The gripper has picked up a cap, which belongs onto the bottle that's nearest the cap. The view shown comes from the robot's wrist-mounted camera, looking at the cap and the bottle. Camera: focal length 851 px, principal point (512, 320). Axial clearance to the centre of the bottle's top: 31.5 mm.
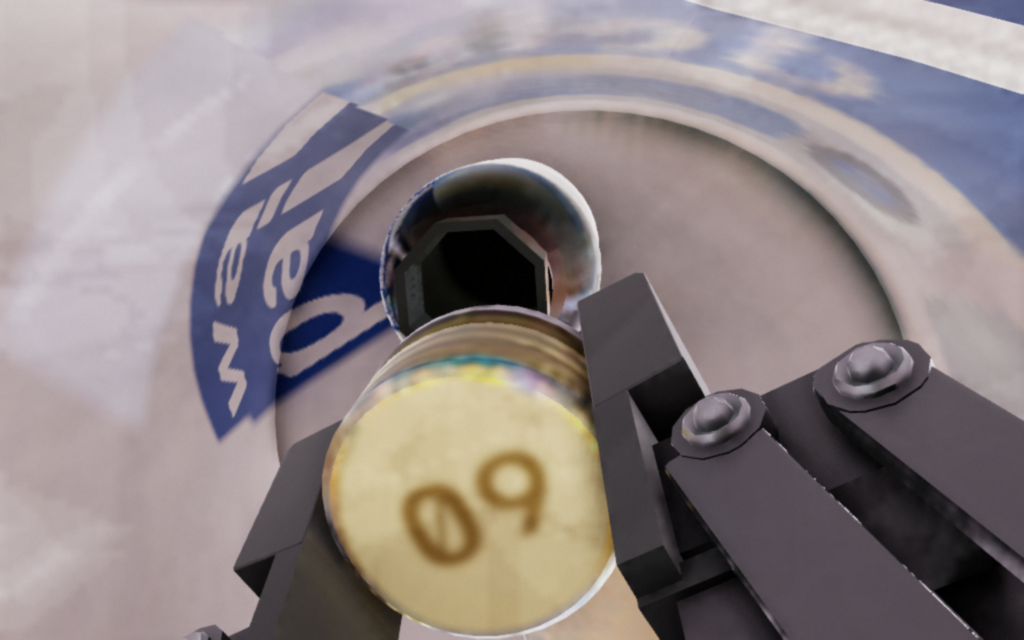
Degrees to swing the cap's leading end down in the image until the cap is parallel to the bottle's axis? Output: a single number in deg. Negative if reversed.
7

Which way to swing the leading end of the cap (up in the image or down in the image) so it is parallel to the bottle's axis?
Down

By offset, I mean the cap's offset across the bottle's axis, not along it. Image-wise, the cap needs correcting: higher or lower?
Higher

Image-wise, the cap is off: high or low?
Low

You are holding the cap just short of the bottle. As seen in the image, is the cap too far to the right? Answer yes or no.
Yes

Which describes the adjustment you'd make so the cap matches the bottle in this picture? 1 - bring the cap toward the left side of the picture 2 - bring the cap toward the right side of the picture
1

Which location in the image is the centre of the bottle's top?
(471, 296)

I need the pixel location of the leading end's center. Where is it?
(497, 427)

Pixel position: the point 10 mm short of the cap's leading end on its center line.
(485, 470)

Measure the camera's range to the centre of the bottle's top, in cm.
12.0 cm

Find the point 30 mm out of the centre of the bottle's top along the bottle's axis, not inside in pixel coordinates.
(438, 336)

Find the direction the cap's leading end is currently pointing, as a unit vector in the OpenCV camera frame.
[0.09, -0.28, 0.95]

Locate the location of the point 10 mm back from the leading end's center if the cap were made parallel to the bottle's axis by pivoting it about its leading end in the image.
(488, 458)

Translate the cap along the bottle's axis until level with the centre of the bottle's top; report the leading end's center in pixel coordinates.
(516, 362)

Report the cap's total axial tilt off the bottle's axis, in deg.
7

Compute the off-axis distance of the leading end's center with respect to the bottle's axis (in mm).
11
